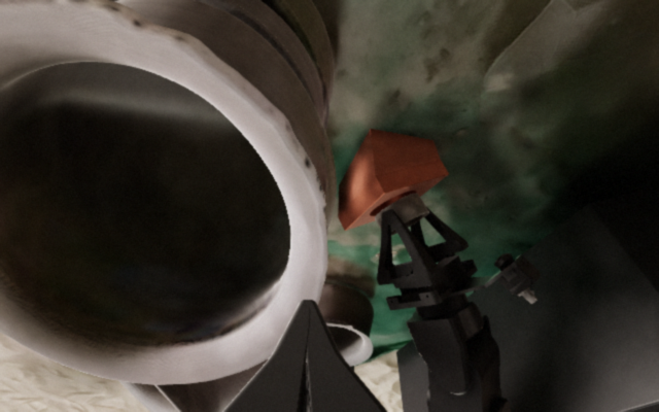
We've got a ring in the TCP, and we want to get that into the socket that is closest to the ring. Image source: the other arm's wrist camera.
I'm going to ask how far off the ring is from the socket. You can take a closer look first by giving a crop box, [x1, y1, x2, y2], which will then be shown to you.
[350, 150, 460, 260]
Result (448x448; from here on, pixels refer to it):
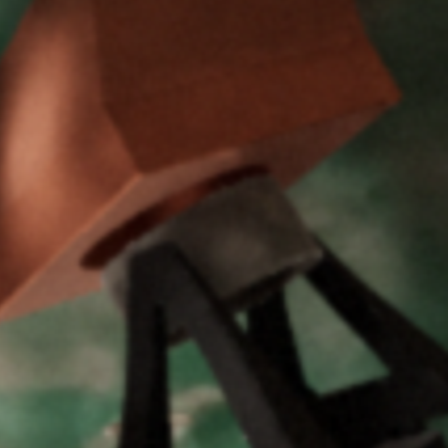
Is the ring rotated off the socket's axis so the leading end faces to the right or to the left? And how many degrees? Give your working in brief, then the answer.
Leading end at (186, 228)
20 mm back along its center line: (222, 288)
If it were straight, that would be at (219, 289)
The difference has a component of 3.7 px to the right
At about 3.57 px/mm, that's 3.7 / 3.57 = 1.0 mm
Its back end leans asin(1.0 / 20) = 3° that way, so its leading end points to the left
So: 3° left
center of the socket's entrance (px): (174, 219)
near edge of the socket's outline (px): (163, 198)
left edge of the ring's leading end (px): (100, 279)
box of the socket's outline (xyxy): [80, 164, 270, 269]
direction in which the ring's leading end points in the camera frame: [-0.46, -0.85, 0.26]
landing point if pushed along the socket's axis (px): (177, 211)
